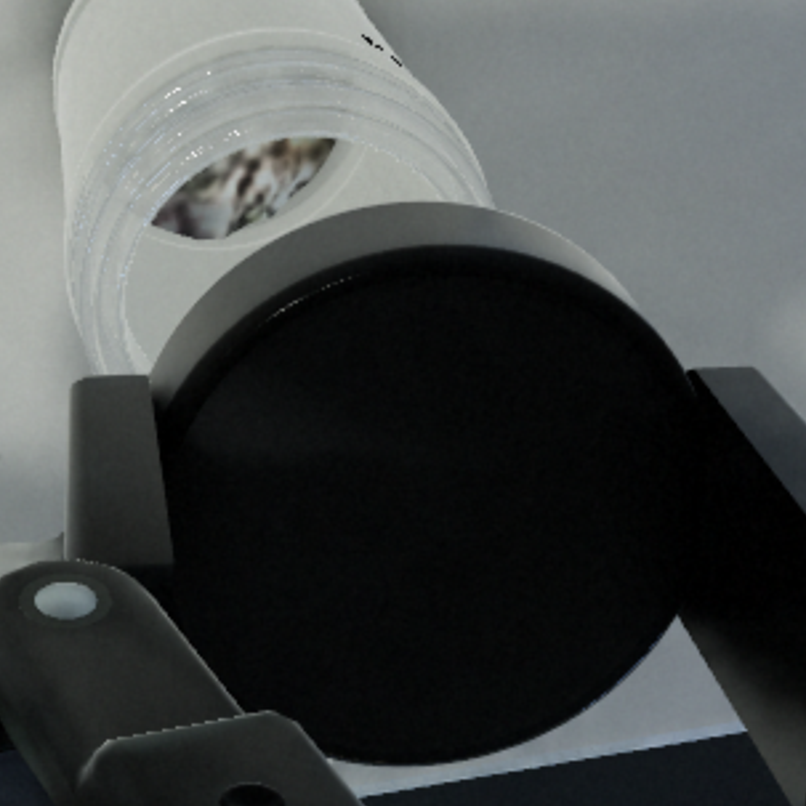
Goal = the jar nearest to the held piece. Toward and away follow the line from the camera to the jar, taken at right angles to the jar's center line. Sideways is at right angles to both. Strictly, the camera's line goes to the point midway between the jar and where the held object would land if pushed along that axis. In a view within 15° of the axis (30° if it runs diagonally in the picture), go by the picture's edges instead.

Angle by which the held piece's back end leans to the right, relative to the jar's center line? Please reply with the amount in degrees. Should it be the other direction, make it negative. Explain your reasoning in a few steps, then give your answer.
Leading end at [401, 463]
10 mm back along its center line: [421, 511]
If it were straight, that would be at [422, 512]
The difference has a component of 1.0 px to the left
At about 11.67 px/mm, that's 1.0 / 11.67 = 0.1 mm
Its back end leans asin(0.1 / 10) = 1° that way, so its leading end points to the right
=> -1

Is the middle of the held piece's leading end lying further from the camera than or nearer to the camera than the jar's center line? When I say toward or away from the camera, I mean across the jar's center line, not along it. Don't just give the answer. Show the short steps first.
Leading end at [401, 463], jar at [301, 312]
Gap along the axis ≈ 28.5 mm
Pushed straight on, it lands at [352, 346]
Its miss has a component of 51.1 px further from the camera
Scale that way ≈ 8.83 px/mm
Offset = 51.1 / 8.83 = 5.8 mm
=> further

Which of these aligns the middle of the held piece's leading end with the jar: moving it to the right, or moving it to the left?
left
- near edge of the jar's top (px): [224, 125]
